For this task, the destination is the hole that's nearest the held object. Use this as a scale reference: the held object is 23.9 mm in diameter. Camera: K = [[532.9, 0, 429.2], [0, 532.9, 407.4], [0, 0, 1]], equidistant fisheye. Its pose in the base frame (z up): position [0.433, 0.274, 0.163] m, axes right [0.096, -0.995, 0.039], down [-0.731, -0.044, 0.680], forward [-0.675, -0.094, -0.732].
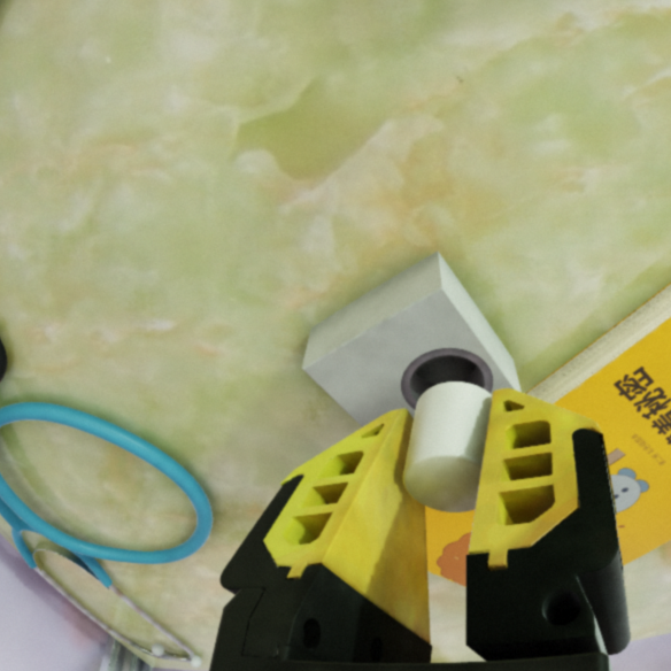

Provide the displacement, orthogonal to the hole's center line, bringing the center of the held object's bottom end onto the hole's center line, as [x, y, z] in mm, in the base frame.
[-14.7, -0.5, 0.0]
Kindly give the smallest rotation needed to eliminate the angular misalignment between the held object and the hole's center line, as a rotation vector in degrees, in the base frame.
[9, 2, 0]
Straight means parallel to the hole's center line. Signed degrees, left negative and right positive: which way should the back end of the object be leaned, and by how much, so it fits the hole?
+8.7°
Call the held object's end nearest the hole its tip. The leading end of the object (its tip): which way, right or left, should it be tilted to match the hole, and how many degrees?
Left, 8.7°
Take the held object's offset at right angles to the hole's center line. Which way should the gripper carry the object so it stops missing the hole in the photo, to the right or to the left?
It should carry it to the left.
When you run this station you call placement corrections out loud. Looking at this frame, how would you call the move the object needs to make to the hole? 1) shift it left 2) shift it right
1
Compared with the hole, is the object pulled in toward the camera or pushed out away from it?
Pulled in
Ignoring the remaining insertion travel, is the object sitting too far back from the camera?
No.
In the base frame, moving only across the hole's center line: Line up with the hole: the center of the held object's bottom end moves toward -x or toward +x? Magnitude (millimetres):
-x, 14.7 mm
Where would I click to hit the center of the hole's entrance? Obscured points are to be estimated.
(447, 385)
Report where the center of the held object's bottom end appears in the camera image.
(458, 413)
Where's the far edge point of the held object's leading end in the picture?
(460, 442)
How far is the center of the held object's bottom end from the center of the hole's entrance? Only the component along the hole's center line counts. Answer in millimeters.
29.6 mm
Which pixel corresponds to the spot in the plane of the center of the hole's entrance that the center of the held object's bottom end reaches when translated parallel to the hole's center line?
(450, 350)
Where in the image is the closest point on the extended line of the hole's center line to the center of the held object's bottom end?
(453, 449)
